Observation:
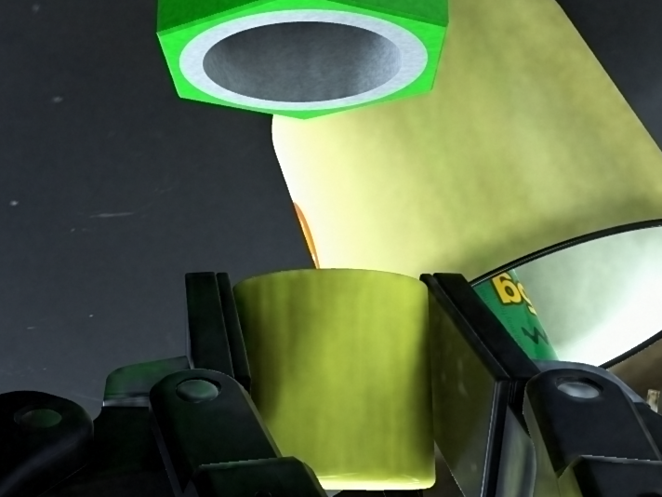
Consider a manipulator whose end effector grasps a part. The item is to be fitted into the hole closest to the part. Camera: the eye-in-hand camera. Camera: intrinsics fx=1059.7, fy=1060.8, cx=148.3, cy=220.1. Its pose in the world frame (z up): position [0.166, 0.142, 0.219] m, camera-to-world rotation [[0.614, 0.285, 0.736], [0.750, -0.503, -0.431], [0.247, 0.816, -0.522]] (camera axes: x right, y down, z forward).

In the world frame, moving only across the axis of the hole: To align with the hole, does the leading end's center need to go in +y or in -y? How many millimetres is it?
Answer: 0.5 mm +y
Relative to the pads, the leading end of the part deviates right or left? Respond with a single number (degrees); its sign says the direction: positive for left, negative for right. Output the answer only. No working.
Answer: -2
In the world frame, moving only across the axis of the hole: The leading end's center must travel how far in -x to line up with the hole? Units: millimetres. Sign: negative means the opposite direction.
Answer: +9.7
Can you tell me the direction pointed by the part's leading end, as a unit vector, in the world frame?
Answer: [-0.05, 0.38, -0.92]
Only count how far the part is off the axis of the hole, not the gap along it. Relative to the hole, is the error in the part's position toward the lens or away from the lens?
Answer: Away from the lens
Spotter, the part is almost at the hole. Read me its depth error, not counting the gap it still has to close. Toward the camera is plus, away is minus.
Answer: -8.9 mm
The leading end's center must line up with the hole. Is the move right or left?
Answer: Left
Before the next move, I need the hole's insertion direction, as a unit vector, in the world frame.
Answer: [-0.06, 0.40, -0.91]
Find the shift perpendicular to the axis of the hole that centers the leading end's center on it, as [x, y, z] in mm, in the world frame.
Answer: [-9.7, 0.5, 0.8]
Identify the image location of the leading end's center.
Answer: x=328, y=290
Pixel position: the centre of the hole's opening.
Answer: x=301, y=65
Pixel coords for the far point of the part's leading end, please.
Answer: x=327, y=309
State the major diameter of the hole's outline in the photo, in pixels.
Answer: 200
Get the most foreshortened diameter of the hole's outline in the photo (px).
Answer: 81
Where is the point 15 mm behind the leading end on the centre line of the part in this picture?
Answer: x=330, y=386
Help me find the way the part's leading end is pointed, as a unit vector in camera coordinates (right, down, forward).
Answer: [0.03, -0.96, 0.28]
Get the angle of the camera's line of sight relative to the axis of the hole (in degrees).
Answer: 66
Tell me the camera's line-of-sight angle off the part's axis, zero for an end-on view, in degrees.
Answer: 78
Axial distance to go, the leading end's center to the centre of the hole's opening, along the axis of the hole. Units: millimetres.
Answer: 34.3 mm
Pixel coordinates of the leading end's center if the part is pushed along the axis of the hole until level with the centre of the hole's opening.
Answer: x=327, y=86
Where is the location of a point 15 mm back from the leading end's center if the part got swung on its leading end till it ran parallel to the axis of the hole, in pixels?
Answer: x=328, y=386
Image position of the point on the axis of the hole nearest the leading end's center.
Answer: x=300, y=277
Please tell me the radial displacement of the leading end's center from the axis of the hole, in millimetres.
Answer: 9.8
